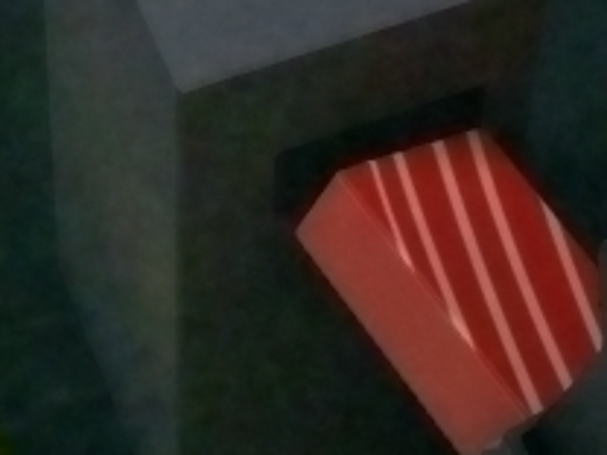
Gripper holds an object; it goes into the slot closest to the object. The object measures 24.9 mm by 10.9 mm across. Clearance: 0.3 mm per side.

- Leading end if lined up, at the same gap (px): (393, 175)
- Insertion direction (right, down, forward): [-0.45, -0.64, 0.62]

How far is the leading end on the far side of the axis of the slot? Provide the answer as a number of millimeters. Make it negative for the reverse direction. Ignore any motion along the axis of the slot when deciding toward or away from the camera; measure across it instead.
0
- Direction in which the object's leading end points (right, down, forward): [-0.61, -0.66, 0.44]
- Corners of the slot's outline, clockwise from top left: (274, 154), (486, 83), (478, 144), (272, 215)

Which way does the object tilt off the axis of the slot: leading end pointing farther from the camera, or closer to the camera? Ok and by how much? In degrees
10 degrees closer

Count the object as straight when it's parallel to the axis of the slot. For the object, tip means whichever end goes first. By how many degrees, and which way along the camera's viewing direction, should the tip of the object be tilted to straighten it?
10° away from the camera
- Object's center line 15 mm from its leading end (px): (468, 279)
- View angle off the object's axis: 70 degrees
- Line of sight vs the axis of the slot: 59 degrees
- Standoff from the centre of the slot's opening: 4 mm
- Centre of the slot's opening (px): (379, 149)

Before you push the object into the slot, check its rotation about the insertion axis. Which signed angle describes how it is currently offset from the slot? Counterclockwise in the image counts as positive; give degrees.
-27°

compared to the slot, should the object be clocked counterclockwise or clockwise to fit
counterclockwise
